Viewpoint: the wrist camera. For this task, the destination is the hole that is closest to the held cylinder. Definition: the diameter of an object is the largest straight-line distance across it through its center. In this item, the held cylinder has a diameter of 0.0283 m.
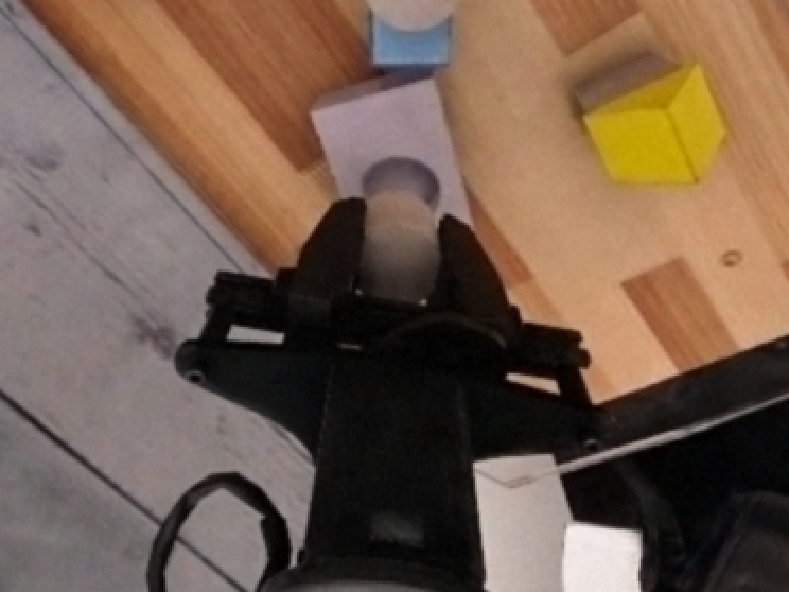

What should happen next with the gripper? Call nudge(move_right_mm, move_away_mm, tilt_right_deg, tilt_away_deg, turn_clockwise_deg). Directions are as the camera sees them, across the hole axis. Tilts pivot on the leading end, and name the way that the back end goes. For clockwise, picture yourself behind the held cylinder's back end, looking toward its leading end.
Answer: nudge(0.6, -0.8, -2, 6, 0)
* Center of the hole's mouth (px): (399, 193)
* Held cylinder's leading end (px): (395, 226)
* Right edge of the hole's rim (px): (440, 196)
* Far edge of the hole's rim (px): (396, 228)
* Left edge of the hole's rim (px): (358, 190)
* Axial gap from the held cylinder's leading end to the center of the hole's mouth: 24 mm
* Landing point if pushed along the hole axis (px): (397, 195)
